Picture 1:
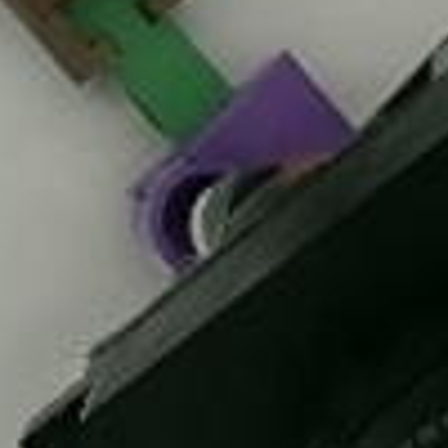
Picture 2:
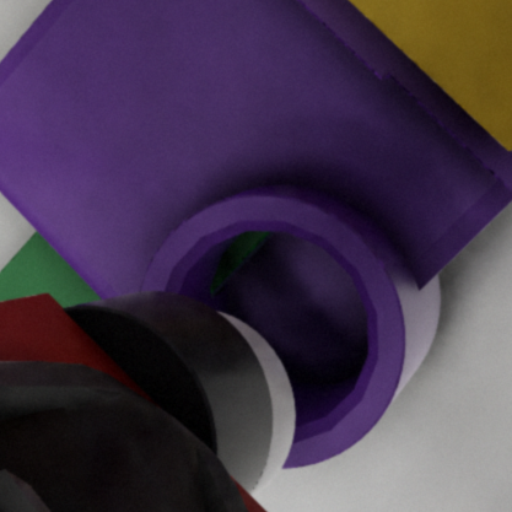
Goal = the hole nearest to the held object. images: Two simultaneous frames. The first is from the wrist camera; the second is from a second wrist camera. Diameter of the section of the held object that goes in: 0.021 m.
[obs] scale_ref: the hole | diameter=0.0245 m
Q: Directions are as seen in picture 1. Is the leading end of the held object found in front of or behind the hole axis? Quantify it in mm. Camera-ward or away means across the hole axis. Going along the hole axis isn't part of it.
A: in front, 2.5 mm
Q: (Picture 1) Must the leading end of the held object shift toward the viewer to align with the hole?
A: no
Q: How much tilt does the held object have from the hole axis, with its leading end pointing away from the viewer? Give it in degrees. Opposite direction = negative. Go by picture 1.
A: -4
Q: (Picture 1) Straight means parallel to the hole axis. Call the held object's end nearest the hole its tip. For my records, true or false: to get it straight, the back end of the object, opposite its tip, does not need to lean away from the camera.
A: True
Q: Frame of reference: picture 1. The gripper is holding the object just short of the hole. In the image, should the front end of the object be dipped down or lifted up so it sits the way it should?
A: up
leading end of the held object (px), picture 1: (229, 226)
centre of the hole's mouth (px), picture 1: (211, 219)
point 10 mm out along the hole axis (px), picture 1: (221, 221)
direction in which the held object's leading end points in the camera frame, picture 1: [-0.30, 0.11, 0.95]
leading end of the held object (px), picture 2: (205, 406)
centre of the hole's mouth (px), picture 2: (265, 332)
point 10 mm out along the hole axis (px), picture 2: (242, 349)
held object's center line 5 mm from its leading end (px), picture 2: (187, 413)
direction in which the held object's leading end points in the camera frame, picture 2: [0.40, 0.00, 0.92]
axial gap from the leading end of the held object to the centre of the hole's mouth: 25.9 mm
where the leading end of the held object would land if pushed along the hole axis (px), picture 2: (269, 353)
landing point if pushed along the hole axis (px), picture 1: (201, 221)
